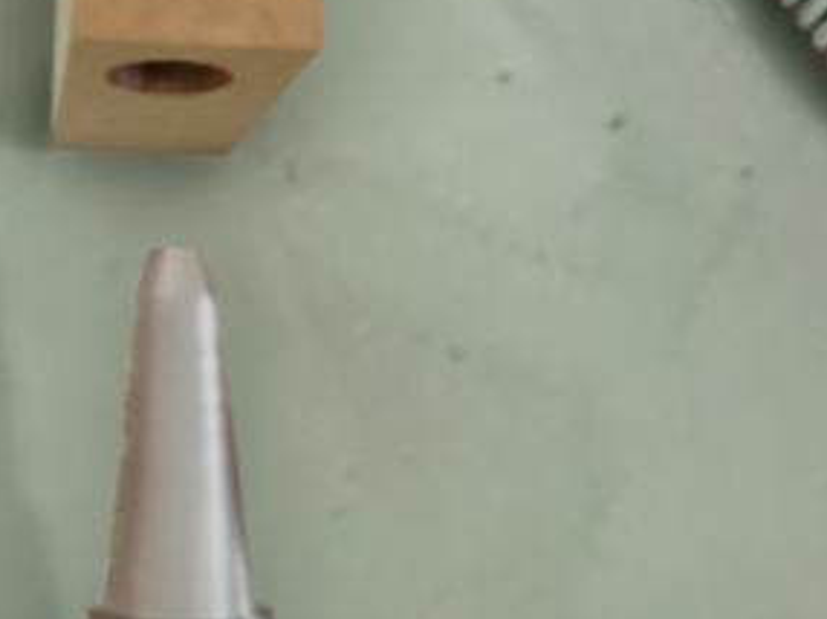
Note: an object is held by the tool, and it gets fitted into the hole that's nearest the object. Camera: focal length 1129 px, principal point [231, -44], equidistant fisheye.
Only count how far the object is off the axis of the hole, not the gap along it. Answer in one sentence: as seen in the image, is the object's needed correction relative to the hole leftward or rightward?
Its needed correction is leftward.

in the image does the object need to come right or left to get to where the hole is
left

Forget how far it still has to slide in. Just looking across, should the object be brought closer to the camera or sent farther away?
farther away

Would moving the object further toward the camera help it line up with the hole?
No
